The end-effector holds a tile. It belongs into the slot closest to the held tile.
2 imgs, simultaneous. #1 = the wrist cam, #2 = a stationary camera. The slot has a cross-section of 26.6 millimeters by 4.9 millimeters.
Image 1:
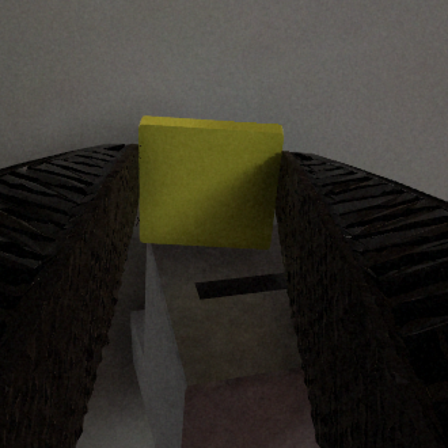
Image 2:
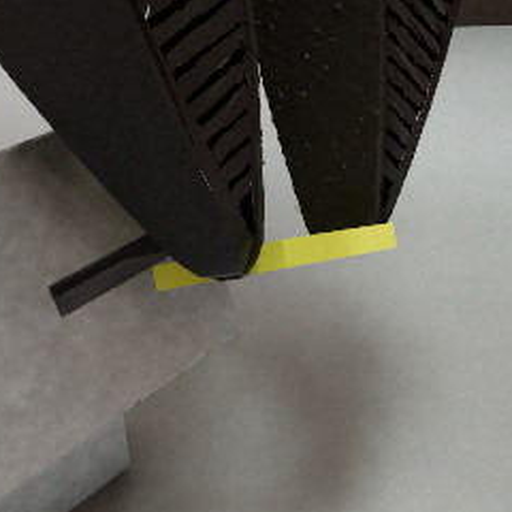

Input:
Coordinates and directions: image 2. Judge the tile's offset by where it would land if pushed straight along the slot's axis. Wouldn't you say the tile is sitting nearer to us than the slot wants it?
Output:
No
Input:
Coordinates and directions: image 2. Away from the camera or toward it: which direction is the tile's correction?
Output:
Toward the camera.
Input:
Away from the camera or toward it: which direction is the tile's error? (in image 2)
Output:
Away from the camera.
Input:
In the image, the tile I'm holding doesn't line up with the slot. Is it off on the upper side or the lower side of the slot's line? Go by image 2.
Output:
lower
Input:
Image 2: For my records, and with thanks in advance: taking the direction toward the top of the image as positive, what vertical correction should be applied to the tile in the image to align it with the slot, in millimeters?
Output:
+3 mm
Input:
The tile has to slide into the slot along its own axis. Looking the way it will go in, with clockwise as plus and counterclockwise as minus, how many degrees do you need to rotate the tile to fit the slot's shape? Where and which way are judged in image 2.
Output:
-16°
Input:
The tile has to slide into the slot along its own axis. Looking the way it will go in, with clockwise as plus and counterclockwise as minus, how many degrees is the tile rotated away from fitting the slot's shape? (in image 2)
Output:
+16°
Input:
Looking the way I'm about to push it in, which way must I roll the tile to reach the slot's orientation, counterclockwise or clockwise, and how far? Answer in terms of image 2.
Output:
Counterclockwise, 16°.
